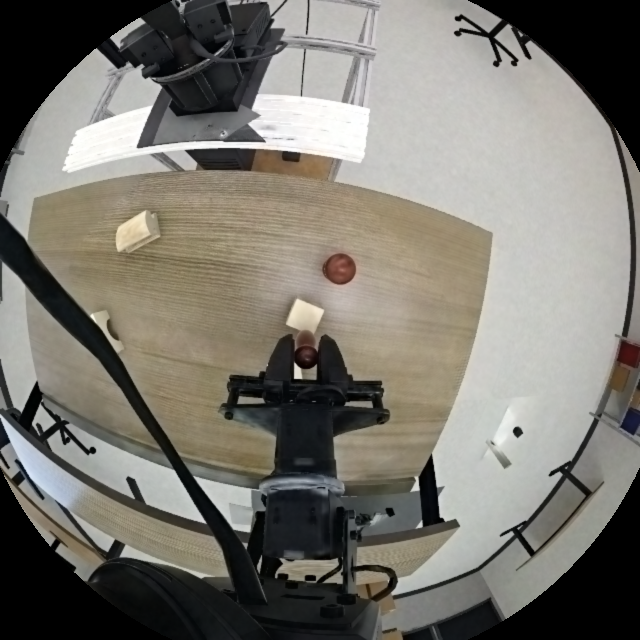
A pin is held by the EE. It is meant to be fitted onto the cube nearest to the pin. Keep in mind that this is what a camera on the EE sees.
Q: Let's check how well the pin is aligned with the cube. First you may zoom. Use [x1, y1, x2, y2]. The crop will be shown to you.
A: [260, 280, 390, 410]
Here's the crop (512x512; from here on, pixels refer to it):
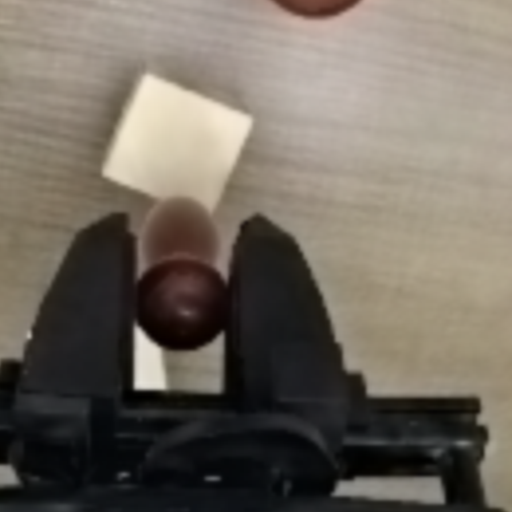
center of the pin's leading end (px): (179, 227)
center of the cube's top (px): (177, 147)
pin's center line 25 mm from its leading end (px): (180, 252)
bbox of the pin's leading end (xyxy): [145, 194, 213, 260]
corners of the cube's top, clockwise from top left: (144, 71), (255, 117), (210, 221), (100, 176)
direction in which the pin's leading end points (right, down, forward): [-0.06, -0.15, 0.99]
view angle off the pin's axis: 13°
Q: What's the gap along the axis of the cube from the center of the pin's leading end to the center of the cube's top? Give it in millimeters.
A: Hard to tell from nearly end-on: about 0 to 10 mm. A side view would settle it.
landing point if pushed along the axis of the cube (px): (179, 226)
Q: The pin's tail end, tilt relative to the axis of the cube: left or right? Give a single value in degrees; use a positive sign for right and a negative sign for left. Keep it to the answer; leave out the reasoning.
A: -1
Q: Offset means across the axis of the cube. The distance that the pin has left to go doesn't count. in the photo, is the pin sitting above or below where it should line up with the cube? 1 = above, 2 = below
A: 2
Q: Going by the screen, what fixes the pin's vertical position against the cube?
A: Bring it higher
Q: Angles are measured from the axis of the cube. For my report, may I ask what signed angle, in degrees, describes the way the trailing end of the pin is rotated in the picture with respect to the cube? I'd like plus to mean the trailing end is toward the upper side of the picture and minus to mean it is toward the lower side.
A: +3°
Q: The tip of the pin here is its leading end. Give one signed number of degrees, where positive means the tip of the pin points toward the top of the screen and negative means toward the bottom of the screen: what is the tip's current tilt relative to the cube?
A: -3
